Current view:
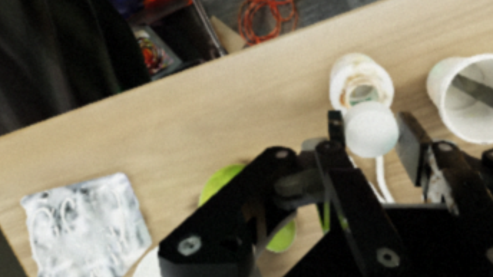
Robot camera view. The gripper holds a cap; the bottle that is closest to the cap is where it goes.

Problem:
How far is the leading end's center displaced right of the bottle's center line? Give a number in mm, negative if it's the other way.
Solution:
-1
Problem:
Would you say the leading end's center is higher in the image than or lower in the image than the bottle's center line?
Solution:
lower
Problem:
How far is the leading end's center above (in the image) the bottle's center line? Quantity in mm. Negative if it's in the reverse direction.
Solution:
-6
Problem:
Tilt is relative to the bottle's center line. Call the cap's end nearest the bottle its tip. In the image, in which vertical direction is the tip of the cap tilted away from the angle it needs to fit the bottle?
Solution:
Up
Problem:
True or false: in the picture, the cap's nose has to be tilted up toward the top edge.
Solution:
False
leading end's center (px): (368, 124)
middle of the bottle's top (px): (364, 100)
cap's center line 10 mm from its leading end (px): (371, 134)
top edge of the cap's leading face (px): (370, 100)
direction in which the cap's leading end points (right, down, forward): [0.02, -0.38, 0.93]
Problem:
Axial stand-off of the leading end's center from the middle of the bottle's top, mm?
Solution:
Can't tell exactly when looking along the axis: probably 24 to 45 mm. A look from the side would help.
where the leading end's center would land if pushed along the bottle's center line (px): (363, 109)
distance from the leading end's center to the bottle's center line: 6 mm
